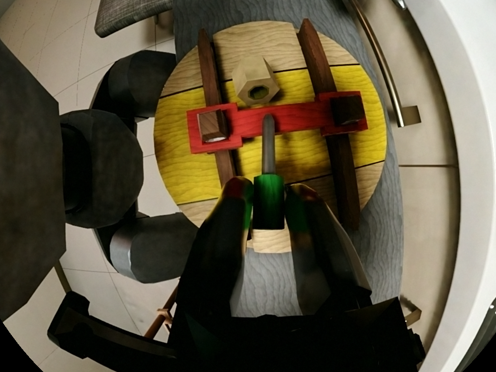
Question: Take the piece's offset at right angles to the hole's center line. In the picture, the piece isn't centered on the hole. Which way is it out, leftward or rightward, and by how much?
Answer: Rightward, 2 mm
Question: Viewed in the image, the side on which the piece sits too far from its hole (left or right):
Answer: Right
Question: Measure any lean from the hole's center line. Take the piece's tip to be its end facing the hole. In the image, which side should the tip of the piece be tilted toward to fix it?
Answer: Left
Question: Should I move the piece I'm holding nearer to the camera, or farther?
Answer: I should move it nearer.
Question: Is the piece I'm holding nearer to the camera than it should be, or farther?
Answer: It's farther than it should be.
